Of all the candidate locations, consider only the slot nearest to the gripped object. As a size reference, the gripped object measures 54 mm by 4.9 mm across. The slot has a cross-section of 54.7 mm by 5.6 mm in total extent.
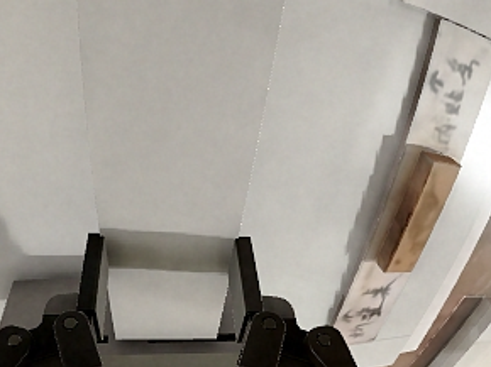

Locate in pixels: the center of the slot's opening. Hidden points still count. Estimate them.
(197, 338)

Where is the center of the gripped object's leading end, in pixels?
(166, 335)

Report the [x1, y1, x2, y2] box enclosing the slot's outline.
[147, 333, 247, 342]

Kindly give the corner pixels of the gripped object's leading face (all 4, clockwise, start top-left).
(116, 331), (215, 331), (216, 338), (115, 339)

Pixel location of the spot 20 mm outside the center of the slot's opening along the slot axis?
(200, 312)

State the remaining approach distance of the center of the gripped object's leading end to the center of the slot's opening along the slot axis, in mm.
4.0 mm

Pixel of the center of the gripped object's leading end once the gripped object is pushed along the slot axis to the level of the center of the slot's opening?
(165, 340)

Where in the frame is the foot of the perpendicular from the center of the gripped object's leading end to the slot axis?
(198, 333)

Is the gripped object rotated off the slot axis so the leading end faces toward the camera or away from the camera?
away

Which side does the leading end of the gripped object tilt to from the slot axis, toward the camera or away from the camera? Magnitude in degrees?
away, 9 degrees

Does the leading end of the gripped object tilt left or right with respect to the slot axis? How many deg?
left, 1 degree

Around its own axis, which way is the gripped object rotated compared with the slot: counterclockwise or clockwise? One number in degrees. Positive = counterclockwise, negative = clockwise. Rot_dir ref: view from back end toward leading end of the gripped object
-1

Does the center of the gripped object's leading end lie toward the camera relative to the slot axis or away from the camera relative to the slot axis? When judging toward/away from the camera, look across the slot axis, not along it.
toward

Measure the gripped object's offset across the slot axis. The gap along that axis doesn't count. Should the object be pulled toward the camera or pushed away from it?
pushed
